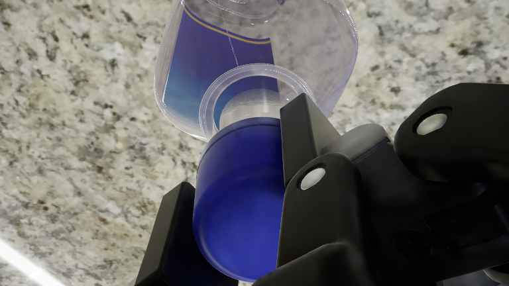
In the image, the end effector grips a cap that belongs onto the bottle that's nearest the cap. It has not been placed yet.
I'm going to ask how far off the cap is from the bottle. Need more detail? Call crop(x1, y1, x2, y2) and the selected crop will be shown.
crop(160, 56, 390, 286)
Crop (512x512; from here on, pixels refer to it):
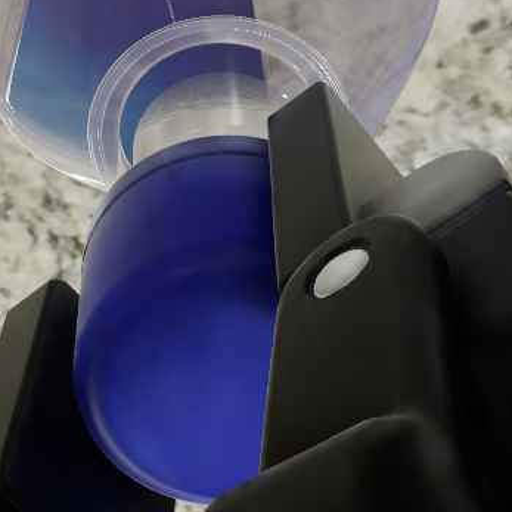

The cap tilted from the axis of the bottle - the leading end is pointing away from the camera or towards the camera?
Away

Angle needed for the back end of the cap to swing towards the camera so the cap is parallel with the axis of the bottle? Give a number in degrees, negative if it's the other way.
-5

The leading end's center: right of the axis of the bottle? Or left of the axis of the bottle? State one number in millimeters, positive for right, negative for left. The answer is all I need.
-0.4

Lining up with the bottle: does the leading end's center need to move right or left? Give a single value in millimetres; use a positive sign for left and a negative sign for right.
-0.4

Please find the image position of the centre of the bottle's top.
(226, 222)

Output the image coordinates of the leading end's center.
(226, 262)

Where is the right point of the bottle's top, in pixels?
(339, 213)

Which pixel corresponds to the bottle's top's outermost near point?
(218, 123)

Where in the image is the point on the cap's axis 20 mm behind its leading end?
(234, 373)

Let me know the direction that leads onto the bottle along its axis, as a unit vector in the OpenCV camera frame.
[-0.03, -0.54, 0.84]

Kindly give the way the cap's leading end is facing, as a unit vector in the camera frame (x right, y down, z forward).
[-0.03, -0.47, 0.88]

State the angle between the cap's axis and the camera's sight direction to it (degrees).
31°

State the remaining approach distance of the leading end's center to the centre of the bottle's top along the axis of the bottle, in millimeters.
7.3 mm

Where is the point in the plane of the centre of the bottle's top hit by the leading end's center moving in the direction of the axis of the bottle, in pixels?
(223, 224)

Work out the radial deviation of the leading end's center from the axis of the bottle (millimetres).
0.5 mm
